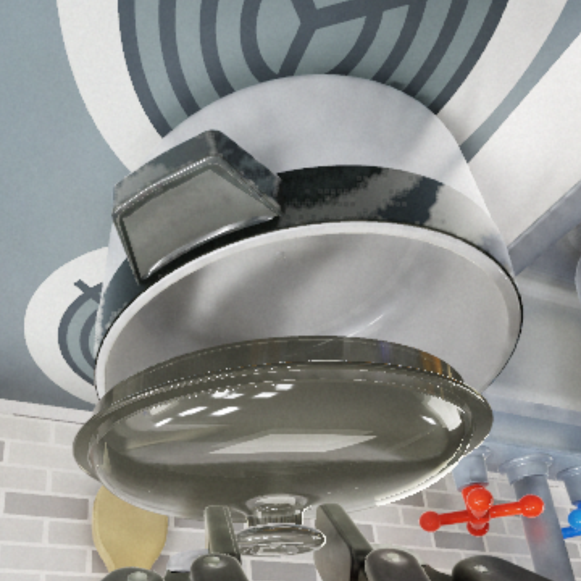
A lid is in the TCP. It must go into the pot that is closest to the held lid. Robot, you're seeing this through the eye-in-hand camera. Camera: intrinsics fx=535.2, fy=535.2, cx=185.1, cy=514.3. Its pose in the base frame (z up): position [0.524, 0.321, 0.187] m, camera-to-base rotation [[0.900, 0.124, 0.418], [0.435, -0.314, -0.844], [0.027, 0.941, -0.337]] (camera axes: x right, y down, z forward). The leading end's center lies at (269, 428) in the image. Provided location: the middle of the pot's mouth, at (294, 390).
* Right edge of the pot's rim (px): (499, 361)
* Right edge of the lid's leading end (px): (459, 410)
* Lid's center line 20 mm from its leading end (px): (272, 489)
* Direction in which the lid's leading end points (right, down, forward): [-0.02, -0.98, 0.21]
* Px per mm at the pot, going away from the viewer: 1.7
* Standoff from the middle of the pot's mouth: 10.0 mm
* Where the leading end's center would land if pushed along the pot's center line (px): (266, 401)
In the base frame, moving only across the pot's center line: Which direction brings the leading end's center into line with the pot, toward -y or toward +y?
+y
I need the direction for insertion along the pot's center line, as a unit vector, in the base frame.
[0.00, 0.00, -1.00]
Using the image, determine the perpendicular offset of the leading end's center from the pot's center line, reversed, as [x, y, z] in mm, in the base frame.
[4.3, 9.2, 0.0]
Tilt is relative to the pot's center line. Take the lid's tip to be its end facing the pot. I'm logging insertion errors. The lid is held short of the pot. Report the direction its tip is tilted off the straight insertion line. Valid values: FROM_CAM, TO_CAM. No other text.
TO_CAM
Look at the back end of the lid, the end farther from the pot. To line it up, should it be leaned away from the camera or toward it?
Toward it
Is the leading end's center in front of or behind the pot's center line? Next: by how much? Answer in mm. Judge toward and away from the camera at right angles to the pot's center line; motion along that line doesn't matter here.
Behind, 4.6 mm
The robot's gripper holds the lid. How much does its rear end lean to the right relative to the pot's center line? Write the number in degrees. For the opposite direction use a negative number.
-1.8
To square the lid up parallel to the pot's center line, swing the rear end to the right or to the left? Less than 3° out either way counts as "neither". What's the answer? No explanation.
neither
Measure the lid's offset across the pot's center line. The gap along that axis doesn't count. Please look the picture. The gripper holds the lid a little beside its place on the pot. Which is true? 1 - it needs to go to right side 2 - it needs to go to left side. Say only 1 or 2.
1
